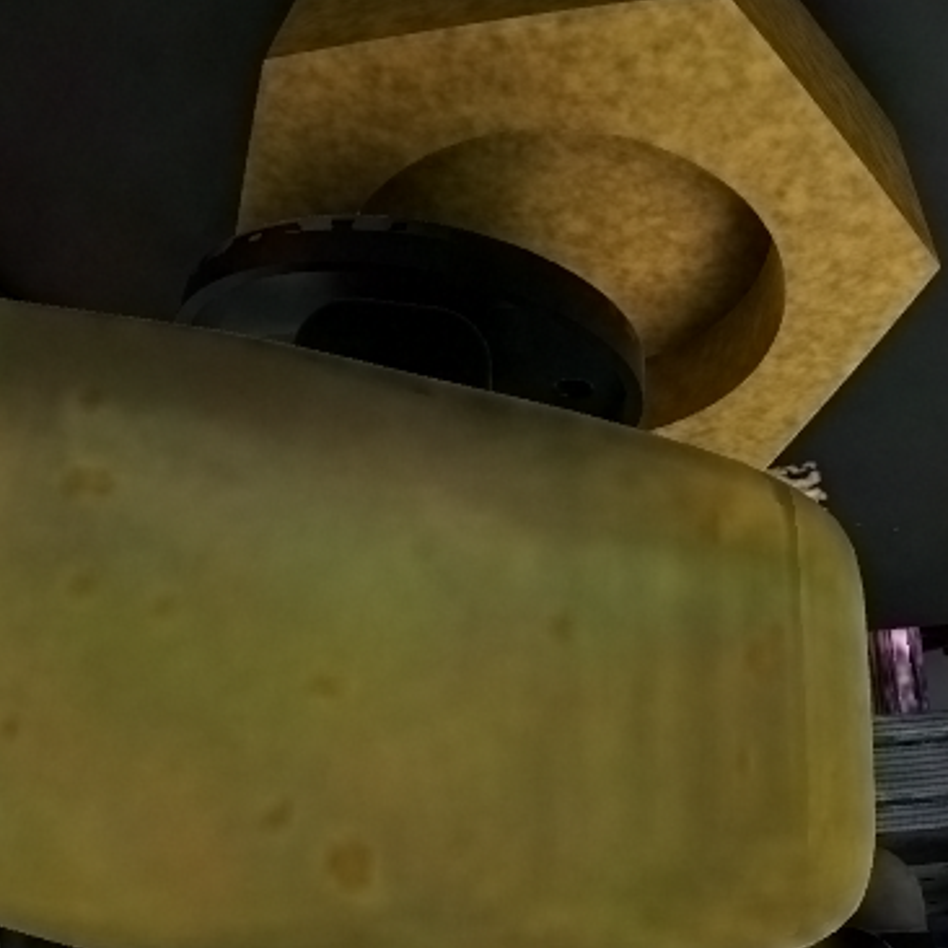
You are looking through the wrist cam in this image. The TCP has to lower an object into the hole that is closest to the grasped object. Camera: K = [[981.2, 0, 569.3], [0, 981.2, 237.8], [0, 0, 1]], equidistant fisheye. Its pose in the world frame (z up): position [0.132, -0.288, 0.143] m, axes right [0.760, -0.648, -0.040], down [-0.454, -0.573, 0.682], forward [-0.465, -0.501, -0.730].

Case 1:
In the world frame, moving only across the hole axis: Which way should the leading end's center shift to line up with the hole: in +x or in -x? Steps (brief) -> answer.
Move right ≈ 21.9 mm, along [0.66, -0.75, 0.00]
Move away from the camera ≈ 0.8 mm, along [-0.75, -0.66, 0.00]
x: 21.9 × 0.66 + 0.8 × -0.75 = 13.9 mm
So: +x
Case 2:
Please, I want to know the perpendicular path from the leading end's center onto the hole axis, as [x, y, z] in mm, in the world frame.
[13.8, -17.0, 0.0]
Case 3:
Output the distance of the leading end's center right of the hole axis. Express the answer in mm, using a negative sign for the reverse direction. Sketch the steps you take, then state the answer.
Leading end at (410, 351), hole at (560, 310)
Gap along the axis ≈ 13.1 mm
Pushed straight in, it lands at (423, 288)
Its miss has a component of 138.9 px left
Scale that way ≈ 6.34 px/mm
Offset = 138.9 / 6.34 = 21.9 mm
So: -21.9
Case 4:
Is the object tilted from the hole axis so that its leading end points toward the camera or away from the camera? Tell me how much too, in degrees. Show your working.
If it were straight, the object would be seen about 51° from end-on
It's seen about 63° from end-on
Its tail end leans 63 - 51 = 12° away from the camera, so its leading end points toward the camera
So: Toward, 12°
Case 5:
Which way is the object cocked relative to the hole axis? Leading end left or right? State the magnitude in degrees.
0°
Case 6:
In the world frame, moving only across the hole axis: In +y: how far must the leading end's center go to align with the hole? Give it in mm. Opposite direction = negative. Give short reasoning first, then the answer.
Move right ≈ 21.9 mm, along [0.66, -0.75, 0.00]
Move away from the camera ≈ 0.8 mm, along [-0.75, -0.66, 0.00]
y: 21.9 × -0.75 + 0.8 × -0.66 = -17.0 mm
So: -17.0
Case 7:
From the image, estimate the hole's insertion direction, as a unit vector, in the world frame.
[0.00, 0.00, -1.00]
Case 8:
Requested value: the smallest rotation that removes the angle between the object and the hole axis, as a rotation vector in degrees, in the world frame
[-8, 9, 0]
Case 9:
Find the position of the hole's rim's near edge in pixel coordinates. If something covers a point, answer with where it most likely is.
(597, 131)
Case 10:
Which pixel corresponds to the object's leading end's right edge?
(640, 380)
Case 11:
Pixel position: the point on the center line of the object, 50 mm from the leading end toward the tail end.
(359, 688)
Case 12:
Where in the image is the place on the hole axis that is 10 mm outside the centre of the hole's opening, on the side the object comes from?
(557, 358)
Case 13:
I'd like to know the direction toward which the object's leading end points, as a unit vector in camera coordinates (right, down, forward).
[0.07, -0.82, 0.57]
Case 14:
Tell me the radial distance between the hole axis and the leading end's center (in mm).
21.9 mm
